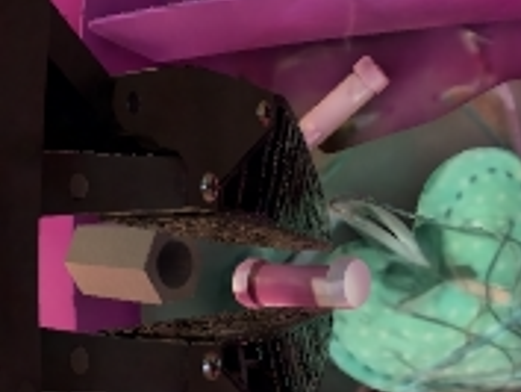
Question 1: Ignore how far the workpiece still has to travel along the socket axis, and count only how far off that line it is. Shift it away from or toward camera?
Away
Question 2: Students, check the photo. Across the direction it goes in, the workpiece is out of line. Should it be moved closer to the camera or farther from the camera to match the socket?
Farther
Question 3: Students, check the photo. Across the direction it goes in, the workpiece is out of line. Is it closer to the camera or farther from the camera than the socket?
Closer
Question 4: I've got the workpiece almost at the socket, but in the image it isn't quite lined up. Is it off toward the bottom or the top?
bottom
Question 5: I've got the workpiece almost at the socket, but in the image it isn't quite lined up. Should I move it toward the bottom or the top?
top
